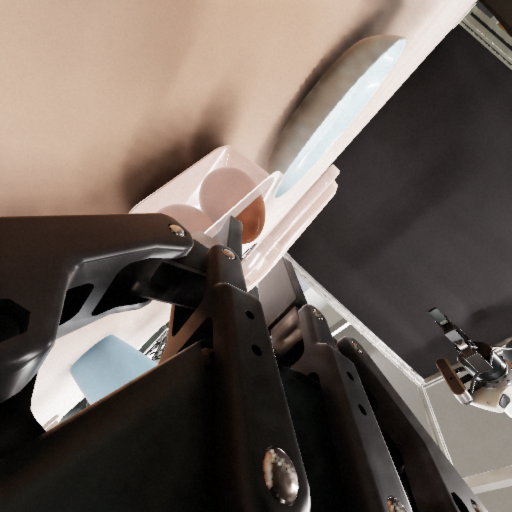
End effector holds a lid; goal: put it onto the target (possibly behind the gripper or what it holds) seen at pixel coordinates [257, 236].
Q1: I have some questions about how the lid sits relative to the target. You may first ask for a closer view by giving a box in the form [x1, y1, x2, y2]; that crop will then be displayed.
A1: [150, 160, 390, 400]
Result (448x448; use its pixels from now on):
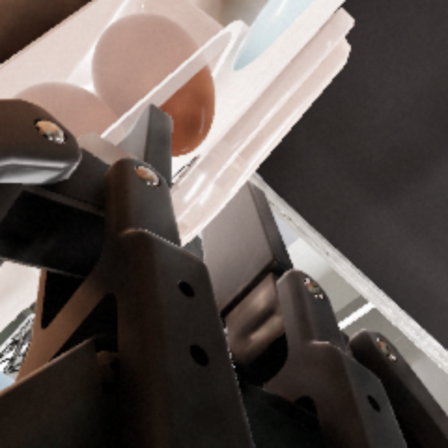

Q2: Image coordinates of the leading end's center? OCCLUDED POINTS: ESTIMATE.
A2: x=214, y=153

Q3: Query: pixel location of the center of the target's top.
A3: x=200, y=142

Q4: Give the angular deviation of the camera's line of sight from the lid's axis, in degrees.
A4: 87.9°

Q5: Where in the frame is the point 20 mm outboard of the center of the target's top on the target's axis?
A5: x=242, y=181

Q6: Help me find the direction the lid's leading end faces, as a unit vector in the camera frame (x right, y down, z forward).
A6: [-0.74, -0.67, 0.03]

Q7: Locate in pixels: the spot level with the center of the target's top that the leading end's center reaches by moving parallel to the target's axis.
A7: x=202, y=141

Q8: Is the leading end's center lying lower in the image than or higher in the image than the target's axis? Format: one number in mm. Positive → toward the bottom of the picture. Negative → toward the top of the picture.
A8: -1

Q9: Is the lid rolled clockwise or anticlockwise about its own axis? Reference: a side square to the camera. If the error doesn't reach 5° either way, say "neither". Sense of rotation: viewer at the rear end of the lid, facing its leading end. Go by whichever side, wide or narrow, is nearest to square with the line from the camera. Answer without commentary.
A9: Clockwise

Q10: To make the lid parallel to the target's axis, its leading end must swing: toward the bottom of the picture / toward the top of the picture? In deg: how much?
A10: Up, 1.1°

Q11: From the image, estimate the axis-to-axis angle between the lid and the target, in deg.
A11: 1.1°
